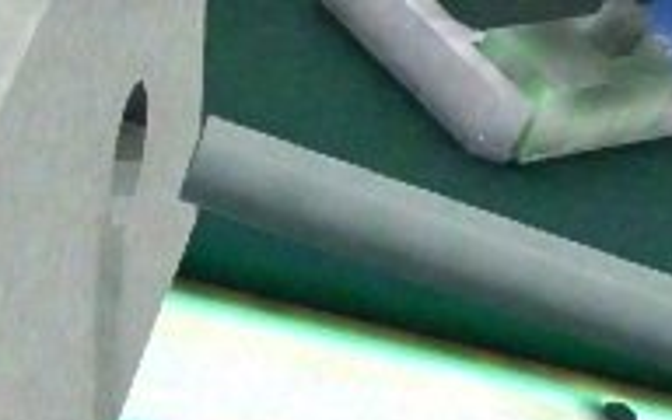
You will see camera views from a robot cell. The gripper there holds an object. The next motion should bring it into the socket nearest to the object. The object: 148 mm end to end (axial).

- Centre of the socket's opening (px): (129, 154)
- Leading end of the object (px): (193, 157)
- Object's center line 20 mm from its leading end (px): (418, 235)
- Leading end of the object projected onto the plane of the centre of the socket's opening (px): (113, 146)
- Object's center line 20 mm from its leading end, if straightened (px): (435, 190)
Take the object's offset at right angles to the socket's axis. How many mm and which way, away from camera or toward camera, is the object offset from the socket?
6.5 mm toward the camera.
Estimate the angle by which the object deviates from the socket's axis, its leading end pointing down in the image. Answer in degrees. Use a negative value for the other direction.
-11
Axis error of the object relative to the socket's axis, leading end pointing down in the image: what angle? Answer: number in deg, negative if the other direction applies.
-11
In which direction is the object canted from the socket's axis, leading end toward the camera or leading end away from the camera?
Toward
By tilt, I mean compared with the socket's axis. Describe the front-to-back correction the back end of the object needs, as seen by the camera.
Leaning toward the camera
